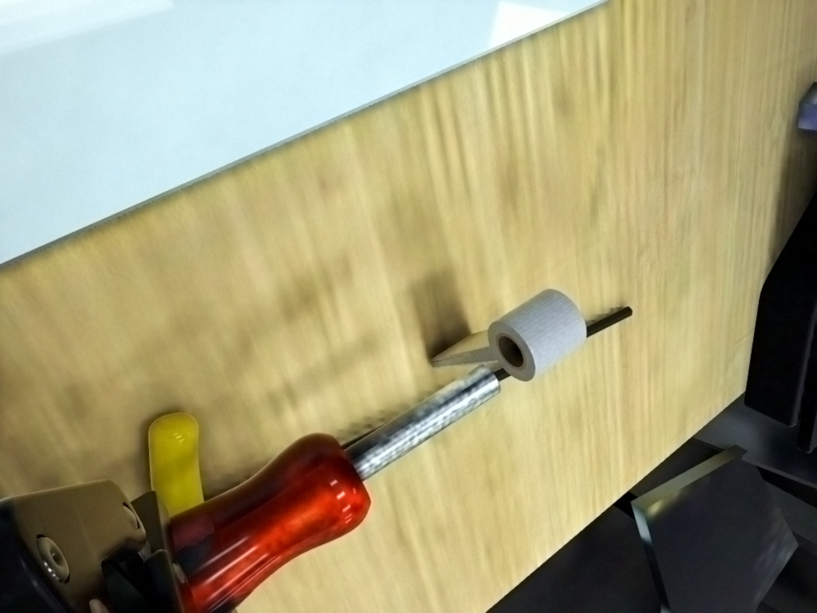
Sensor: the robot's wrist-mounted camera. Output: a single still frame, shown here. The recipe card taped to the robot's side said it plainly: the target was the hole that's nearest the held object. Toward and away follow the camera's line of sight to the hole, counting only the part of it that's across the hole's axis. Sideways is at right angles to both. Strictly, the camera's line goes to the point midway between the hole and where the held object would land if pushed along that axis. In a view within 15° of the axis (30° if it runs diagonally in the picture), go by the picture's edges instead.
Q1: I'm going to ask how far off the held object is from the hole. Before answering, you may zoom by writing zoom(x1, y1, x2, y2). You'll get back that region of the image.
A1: zoom(370, 280, 560, 470)
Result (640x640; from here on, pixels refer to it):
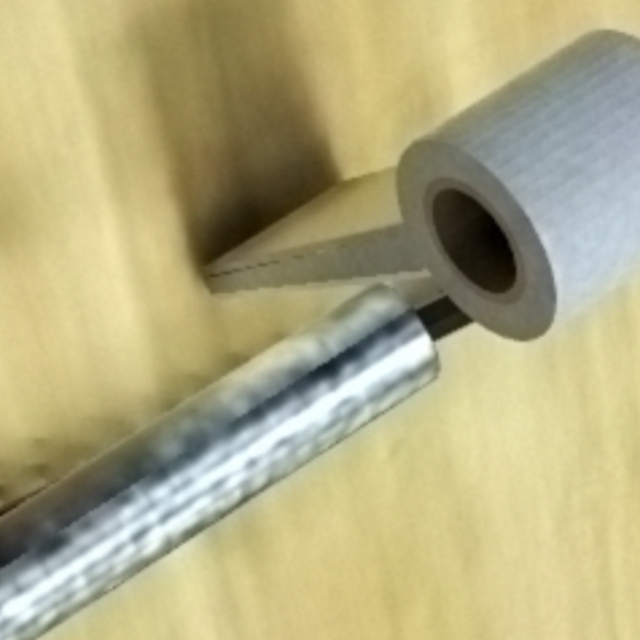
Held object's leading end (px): (405, 330)

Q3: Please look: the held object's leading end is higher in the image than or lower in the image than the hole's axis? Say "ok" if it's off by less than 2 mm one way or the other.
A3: Lower

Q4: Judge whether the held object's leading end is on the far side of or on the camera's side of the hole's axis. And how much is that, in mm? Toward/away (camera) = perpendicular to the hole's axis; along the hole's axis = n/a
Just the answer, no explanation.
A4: Camera's side, 0.2 mm

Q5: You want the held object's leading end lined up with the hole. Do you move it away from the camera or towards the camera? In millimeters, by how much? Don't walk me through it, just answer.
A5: Away, 0.2 mm
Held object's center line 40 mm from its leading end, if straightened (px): (45, 572)
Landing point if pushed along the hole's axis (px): (494, 270)

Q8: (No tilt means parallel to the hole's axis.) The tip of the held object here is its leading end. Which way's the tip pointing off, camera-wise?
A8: Toward the camera.

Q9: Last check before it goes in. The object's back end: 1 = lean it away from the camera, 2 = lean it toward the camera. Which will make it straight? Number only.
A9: 2
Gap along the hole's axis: 10.9 mm
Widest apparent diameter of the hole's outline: 120 px
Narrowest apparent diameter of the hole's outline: 59 px
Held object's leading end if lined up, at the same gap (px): (384, 300)
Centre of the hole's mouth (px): (473, 241)
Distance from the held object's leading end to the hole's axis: 3.3 mm
